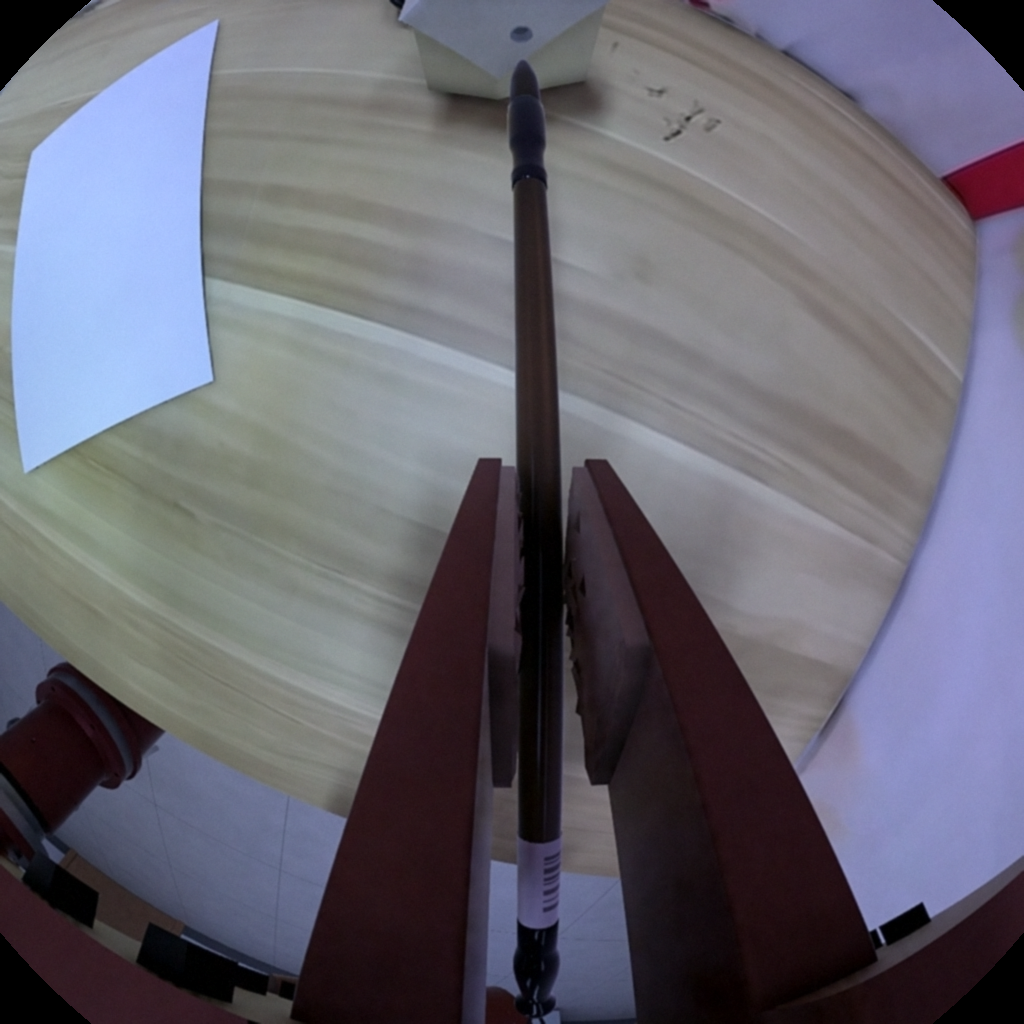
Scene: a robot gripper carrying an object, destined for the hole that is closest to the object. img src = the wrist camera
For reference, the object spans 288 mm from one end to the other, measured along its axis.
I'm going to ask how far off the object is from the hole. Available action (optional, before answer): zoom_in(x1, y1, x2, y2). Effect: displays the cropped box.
zoom_in(430, 0, 570, 140)
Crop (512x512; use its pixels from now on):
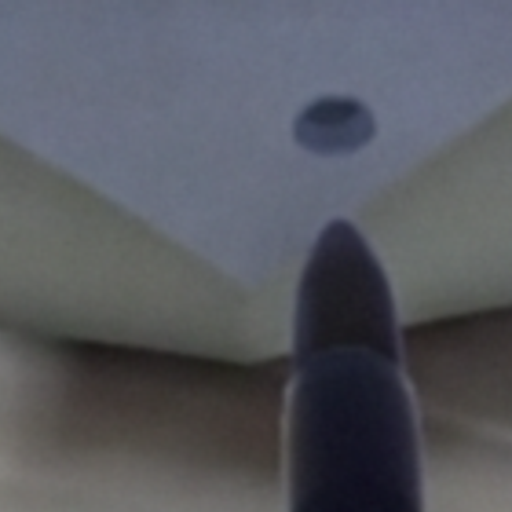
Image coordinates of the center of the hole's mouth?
(333, 125)
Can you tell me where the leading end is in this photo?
(339, 218)
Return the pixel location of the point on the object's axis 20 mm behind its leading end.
(344, 309)
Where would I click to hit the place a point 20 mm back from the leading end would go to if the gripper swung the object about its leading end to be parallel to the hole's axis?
(355, 311)
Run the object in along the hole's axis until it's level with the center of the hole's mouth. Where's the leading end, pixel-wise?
(319, 105)
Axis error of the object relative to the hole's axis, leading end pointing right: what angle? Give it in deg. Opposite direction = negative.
+2.3
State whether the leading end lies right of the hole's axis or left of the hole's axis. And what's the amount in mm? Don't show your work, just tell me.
1.0 mm left
